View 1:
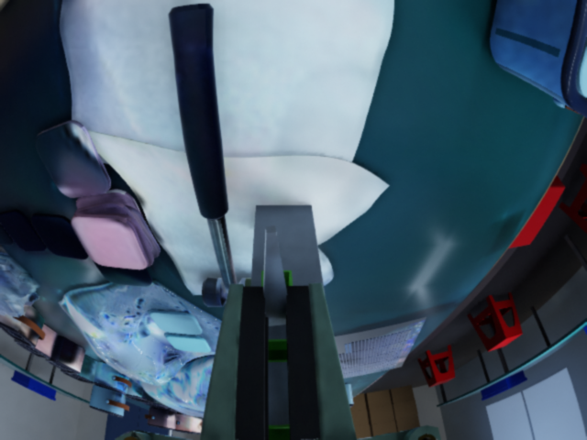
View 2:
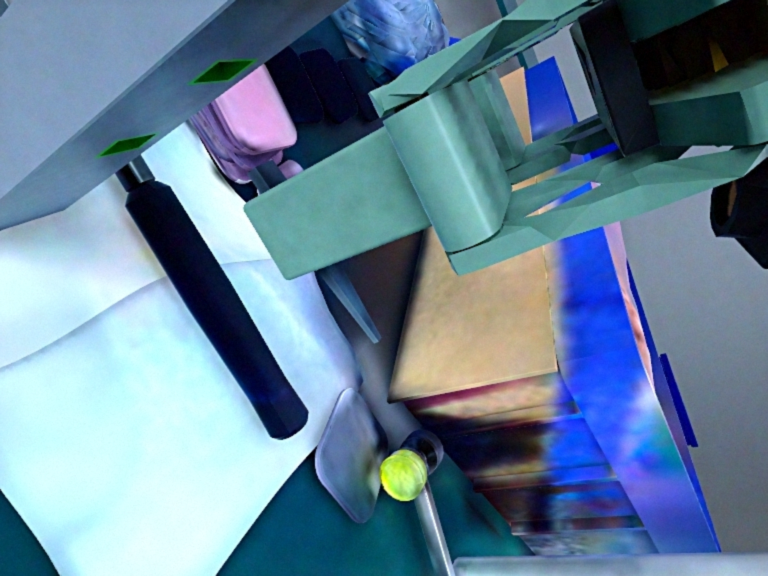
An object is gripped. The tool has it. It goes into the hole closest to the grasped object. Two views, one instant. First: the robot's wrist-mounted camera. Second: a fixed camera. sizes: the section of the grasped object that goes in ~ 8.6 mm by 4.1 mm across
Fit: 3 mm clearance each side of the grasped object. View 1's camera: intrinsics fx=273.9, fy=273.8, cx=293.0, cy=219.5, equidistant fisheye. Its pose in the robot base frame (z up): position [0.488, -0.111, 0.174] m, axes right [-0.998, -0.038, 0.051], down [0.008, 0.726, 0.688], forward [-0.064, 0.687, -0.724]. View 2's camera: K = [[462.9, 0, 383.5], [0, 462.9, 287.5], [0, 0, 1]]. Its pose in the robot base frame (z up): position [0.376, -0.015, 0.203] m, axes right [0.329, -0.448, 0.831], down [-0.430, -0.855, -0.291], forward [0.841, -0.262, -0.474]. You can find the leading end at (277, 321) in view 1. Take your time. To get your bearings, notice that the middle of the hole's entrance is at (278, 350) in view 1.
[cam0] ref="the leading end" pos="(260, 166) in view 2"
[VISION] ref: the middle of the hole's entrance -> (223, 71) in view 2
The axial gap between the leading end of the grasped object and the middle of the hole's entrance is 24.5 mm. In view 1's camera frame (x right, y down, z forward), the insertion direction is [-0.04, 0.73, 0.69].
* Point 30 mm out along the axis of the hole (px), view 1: (278, 326)
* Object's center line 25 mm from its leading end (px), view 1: (275, 296)
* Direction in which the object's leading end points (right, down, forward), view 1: [-0.02, 0.66, 0.75]
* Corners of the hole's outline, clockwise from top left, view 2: (192, 82), (219, 62), (253, 60), (228, 79)
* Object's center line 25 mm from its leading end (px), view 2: (311, 241)
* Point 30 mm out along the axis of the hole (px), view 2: (282, 177)
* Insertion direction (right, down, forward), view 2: [-0.45, -0.85, -0.26]
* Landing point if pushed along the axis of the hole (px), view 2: (212, 80)
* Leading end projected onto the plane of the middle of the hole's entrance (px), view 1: (278, 341)

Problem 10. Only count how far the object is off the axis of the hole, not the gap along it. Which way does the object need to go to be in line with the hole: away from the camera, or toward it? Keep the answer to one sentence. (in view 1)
It needs to go toward the camera.

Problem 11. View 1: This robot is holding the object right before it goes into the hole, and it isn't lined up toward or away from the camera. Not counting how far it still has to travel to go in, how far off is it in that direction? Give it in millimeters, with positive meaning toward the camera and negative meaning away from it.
-5 mm

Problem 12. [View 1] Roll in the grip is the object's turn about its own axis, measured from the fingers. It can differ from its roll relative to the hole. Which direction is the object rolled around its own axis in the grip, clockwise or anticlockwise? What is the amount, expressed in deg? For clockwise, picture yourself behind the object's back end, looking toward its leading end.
6 deg anticlockwise

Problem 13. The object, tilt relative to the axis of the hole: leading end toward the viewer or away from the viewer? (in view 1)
Away

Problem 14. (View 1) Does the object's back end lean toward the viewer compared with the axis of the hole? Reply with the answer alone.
Yes

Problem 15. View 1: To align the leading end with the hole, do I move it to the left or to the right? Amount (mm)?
0 mm

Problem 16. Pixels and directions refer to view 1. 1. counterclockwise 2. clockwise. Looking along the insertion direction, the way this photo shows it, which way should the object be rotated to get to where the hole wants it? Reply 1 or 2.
2

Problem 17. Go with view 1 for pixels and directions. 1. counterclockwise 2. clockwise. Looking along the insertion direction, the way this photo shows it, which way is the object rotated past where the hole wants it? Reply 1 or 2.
1

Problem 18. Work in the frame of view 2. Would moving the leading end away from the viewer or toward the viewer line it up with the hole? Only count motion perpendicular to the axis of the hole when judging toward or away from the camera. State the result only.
Toward

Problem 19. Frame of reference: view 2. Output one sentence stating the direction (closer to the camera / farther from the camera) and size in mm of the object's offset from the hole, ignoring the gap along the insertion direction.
The object is 3 mm farther from the camera.

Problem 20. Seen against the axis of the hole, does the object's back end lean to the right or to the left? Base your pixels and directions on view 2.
Right
